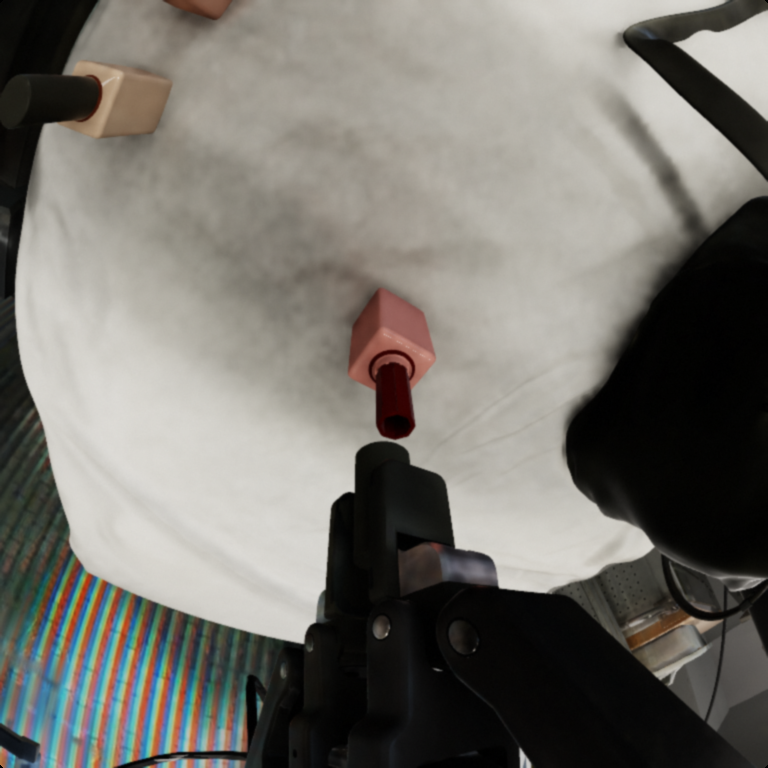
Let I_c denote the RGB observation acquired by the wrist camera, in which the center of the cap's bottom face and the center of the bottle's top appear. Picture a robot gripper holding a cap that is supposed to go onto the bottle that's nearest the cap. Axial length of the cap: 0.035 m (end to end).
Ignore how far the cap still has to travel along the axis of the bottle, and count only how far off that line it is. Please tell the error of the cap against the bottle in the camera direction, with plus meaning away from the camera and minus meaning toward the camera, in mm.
+4 mm
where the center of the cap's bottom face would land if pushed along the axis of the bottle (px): [381, 435]
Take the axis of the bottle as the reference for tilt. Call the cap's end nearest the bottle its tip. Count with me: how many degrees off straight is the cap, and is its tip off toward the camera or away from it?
5 degrees, toward the camera.
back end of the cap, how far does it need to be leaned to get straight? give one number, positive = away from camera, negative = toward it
-5°
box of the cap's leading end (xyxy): [355, 440, 409, 473]
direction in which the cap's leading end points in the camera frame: [-0.03, -0.66, 0.75]
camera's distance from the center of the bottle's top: 12.1 cm
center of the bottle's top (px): [395, 426]
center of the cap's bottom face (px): [382, 457]
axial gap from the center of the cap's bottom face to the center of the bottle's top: 10 mm
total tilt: 5°
